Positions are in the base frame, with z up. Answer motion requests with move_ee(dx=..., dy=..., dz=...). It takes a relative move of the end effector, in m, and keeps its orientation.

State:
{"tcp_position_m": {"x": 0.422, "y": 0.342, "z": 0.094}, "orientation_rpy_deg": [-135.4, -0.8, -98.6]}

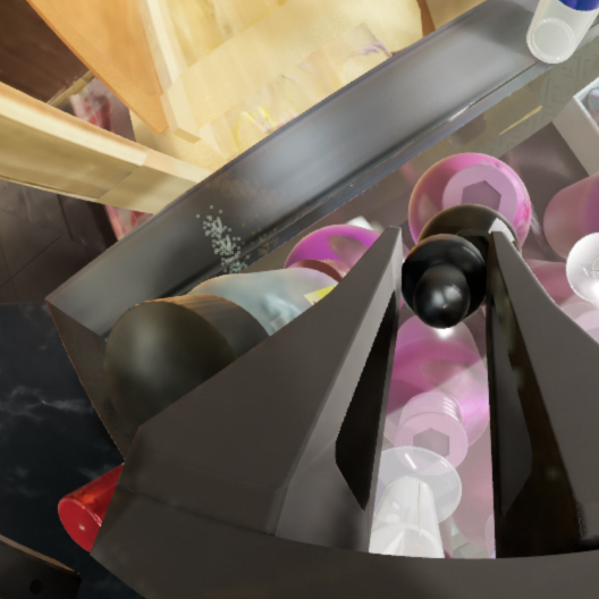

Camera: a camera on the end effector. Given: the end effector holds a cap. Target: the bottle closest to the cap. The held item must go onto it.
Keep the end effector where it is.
move_ee(dx=0.000, dy=0.000, dz=0.000)
